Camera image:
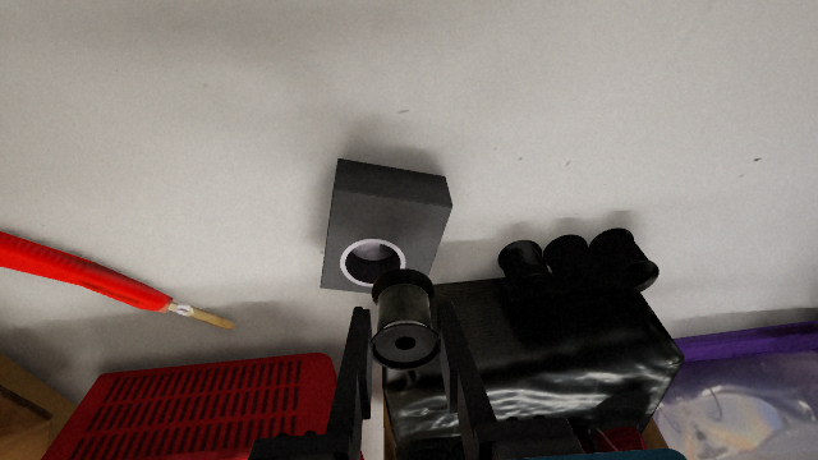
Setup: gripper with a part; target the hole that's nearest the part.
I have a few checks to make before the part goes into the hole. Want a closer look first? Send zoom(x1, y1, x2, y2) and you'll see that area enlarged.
zoom(280, 160, 490, 370)
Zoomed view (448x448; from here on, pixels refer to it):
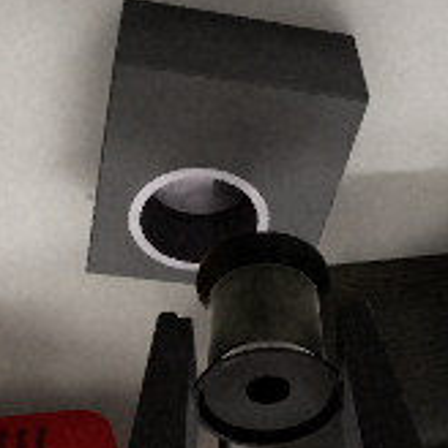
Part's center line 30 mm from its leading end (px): (268, 386)
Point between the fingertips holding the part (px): (265, 353)
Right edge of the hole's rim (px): (258, 220)
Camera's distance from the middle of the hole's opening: 23.2 cm
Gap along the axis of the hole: 31.5 mm
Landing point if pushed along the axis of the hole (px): (256, 191)
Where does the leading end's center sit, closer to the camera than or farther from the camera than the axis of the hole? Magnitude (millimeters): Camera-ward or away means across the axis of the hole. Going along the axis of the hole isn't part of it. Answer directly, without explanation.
Closer, 10.1 mm
